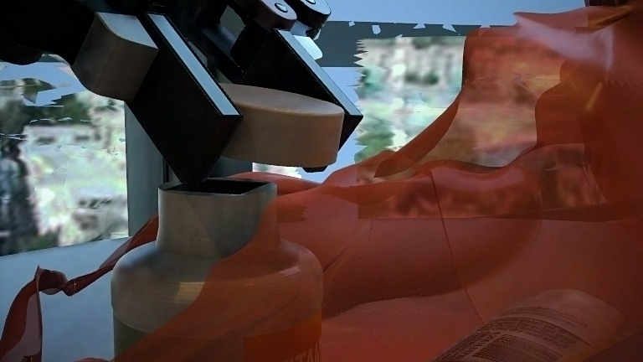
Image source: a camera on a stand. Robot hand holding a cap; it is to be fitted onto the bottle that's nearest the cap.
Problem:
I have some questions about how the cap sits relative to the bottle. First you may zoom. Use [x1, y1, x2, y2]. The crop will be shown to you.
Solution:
[80, 10, 430, 360]
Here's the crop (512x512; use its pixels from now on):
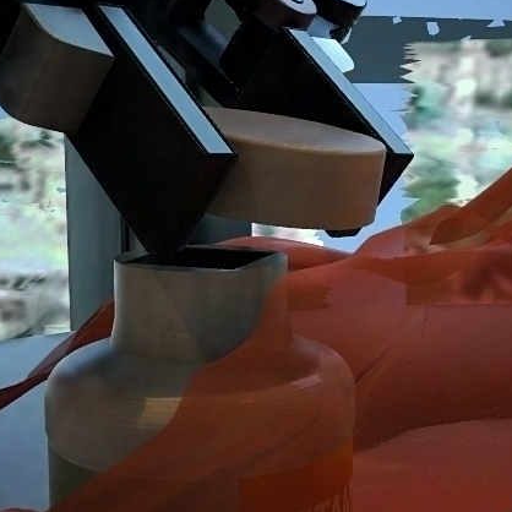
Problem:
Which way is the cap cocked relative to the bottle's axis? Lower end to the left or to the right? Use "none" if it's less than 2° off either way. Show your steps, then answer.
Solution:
Lower end at [262, 200]
10 mm back along its center line: [271, 143]
If it were straight, that would be at [262, 142]
The difference has a component of 8.4 px to the right
At about 5.86 px/mm, that's 8.4 / 5.86 = 1.4 mm
Its back end leans asin(1.4 / 10) = 8° that way, so its lower end points to the left
Answer: left
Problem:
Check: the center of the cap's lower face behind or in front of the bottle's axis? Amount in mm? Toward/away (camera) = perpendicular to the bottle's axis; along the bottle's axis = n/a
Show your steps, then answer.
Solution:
Lower end at [262, 200], bottle at [201, 257]
Gap along the axis ≈ 11.0 mm
Pushed straight on, it lands at [262, 263]
Its miss has a component of 6.4 px toward the viewer
Scale that way ≈ 0.9 px/mm
Offset = 6.4 / 0.9 = 7.1 mm
Answer: in front, 7.1 mm
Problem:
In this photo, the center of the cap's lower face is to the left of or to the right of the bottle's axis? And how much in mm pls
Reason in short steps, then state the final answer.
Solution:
Lower end at [262, 200], bottle at [201, 257]
Gap along the axis ≈ 11.0 mm
Pushed straight on, it lands at [262, 263]
Its miss has a component of 60.8 px to the right
Scale that way ≈ 5.7 px/mm
Offset = 60.8 / 5.7 = 10.7 mm
Answer: right, 10.7 mm
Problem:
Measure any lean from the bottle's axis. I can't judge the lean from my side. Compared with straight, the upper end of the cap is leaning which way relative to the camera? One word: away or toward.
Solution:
toward
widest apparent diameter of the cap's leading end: 228 px
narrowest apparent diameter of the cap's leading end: 43 px
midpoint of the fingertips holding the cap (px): [295, 207]
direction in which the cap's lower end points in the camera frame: [-0.16, 0.96, 0.22]
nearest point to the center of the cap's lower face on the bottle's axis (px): [201, 196]
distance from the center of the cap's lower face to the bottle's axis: 12.8 mm
